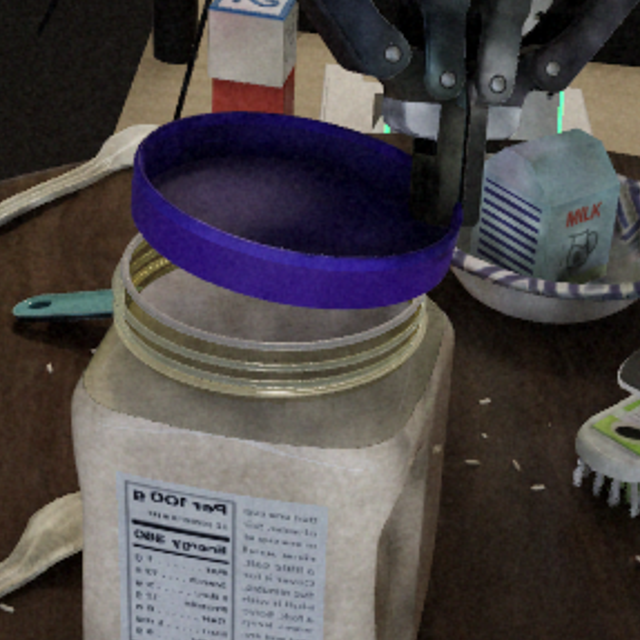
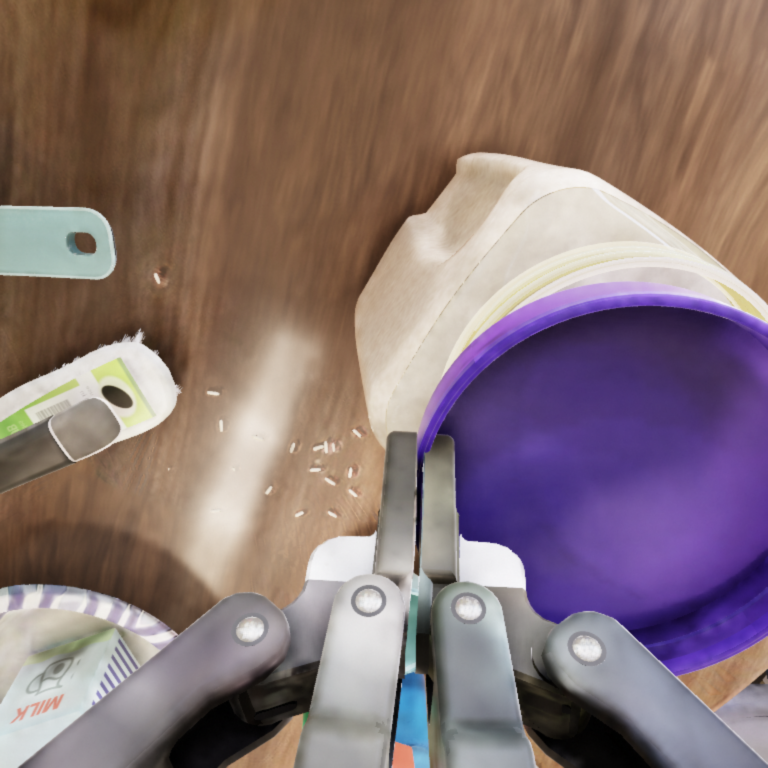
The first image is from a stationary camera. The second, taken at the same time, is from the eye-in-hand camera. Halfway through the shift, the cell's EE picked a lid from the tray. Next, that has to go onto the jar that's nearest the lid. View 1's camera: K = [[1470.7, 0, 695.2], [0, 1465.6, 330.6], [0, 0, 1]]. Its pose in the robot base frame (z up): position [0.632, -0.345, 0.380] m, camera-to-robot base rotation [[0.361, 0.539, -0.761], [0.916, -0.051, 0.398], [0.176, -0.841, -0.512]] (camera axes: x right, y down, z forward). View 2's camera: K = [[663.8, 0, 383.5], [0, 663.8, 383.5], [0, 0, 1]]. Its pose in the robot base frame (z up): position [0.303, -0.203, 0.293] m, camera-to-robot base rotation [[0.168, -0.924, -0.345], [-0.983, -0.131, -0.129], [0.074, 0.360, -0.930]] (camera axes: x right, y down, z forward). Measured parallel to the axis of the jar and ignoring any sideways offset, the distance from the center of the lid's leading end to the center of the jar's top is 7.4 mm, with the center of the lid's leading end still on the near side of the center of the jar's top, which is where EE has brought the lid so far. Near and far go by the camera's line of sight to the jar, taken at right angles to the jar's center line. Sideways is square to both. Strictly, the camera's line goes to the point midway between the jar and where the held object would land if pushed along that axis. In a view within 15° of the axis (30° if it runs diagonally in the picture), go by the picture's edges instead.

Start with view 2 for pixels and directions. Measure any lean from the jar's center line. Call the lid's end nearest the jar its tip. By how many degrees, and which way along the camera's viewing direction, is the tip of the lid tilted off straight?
5.4° away from the camera
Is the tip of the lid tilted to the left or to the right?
The tip is tilted to the right.
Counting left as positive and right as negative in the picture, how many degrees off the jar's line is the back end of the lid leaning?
4.4°
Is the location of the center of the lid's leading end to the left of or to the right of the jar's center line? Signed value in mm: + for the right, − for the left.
-8.7
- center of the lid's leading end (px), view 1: (295, 231)
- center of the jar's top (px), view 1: (278, 264)
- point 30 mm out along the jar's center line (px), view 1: (282, 173)
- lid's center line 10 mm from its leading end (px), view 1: (301, 201)
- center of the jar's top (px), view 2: (625, 437)
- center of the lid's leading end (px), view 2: (608, 473)
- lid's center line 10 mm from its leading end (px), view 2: (620, 494)
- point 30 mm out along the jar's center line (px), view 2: (687, 502)
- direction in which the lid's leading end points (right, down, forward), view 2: [0.05, -0.34, 0.94]
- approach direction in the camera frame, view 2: [-0.07, -0.36, 0.93]
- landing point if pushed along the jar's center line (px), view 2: (596, 458)
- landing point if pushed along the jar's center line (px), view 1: (294, 252)
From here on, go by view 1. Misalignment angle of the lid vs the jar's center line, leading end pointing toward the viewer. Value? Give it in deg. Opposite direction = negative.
1.2
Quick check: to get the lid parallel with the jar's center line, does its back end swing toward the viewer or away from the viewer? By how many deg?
toward, 1.2°
